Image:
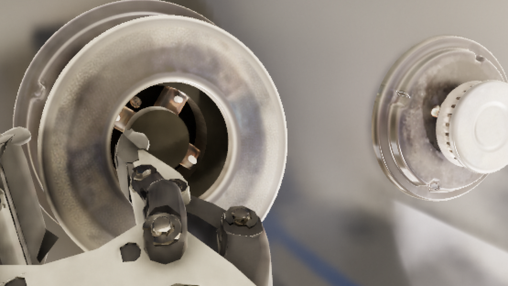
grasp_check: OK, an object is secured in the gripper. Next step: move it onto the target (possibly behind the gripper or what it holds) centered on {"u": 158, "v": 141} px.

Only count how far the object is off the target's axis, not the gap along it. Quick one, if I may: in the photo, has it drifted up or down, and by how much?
Up, 5.9 mm

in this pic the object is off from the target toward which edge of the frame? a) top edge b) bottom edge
a
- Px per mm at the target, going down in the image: 1.6
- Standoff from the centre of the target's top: 22.8 mm

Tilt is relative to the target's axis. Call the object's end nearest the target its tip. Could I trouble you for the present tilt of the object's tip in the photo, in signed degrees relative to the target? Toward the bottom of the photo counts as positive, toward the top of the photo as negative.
+5°

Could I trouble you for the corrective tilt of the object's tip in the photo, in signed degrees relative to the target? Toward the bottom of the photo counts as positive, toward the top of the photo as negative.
-5°
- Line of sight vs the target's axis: 22°
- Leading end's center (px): (171, 143)

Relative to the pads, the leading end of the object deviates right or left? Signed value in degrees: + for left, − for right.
1
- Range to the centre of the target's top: 18.1 cm
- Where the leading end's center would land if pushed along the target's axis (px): (159, 132)
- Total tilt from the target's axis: 5°
